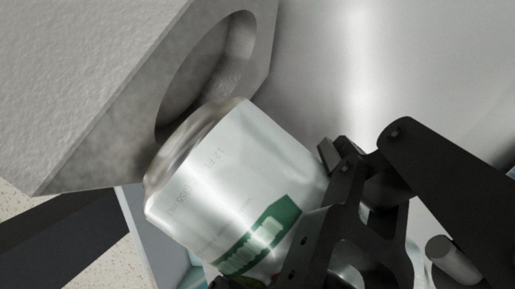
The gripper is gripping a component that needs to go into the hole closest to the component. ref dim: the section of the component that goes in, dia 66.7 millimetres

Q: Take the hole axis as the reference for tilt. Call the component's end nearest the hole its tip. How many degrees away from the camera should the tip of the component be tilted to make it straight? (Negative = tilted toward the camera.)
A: 4°
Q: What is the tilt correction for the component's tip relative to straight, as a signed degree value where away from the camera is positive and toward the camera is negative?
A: +4°
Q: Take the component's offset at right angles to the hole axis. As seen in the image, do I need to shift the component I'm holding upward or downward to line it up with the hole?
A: upward
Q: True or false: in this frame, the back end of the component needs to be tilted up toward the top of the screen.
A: True
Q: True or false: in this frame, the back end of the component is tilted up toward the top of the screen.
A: False
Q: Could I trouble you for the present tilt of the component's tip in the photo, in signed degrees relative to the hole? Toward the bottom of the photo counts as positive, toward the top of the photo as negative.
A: -3°
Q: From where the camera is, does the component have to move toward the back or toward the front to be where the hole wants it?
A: front
